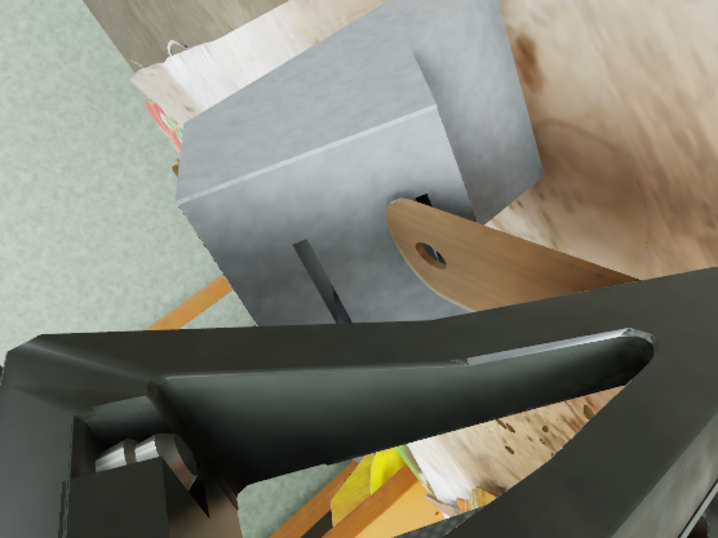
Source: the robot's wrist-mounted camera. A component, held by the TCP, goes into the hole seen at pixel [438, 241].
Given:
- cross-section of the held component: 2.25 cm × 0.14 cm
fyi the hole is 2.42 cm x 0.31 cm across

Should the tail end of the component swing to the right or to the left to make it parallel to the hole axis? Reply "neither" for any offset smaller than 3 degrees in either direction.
left
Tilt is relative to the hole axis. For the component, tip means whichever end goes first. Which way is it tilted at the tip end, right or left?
left
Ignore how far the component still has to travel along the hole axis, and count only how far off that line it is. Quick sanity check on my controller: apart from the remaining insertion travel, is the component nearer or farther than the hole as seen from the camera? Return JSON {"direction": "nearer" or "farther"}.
{"direction": "nearer"}
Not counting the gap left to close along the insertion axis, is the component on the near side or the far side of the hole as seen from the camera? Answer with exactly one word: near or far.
near
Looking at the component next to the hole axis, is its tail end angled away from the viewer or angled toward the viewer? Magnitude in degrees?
toward, 12 degrees
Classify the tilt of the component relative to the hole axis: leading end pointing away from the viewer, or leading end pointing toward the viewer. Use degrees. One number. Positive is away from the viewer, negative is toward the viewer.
12
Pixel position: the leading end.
(396, 237)
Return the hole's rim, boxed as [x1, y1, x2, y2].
[412, 193, 461, 285]
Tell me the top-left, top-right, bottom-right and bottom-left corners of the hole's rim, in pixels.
(412, 198), (427, 193), (461, 280), (448, 285)
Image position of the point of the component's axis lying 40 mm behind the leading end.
(529, 294)
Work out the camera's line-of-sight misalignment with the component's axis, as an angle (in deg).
35 degrees
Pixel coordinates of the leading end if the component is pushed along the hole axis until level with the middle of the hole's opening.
(394, 230)
